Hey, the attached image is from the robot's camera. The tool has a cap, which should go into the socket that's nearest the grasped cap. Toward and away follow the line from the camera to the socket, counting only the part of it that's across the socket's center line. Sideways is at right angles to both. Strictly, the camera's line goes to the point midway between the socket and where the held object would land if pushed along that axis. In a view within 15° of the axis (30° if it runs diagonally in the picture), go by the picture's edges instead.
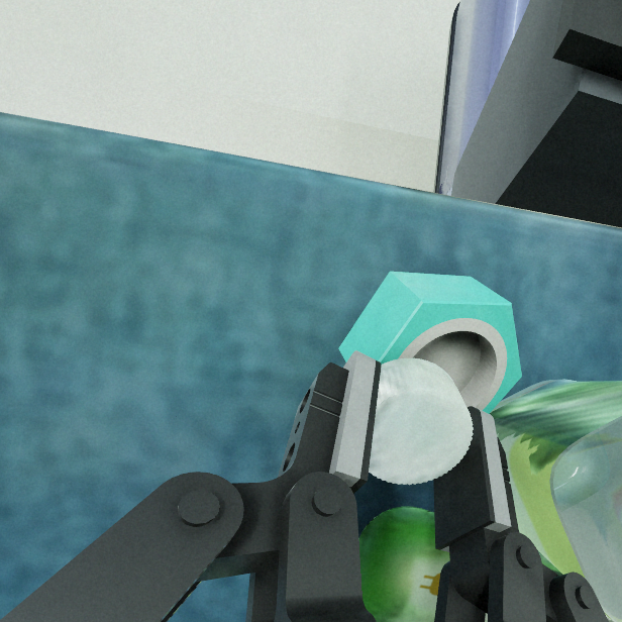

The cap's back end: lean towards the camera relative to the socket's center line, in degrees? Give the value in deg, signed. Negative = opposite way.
11.1
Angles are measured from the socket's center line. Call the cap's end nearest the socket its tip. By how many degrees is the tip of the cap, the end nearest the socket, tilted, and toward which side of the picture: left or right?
8.8° to the right
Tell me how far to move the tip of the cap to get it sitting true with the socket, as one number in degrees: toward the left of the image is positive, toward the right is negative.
8.8°
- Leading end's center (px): (405, 406)
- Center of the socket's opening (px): (449, 381)
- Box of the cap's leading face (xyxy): [351, 357, 457, 448]
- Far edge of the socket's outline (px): (469, 411)
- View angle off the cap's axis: 33.4 degrees
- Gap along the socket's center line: 5.0 mm
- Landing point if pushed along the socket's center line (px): (399, 397)
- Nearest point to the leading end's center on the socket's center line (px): (457, 390)
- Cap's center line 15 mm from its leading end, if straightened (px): (426, 438)
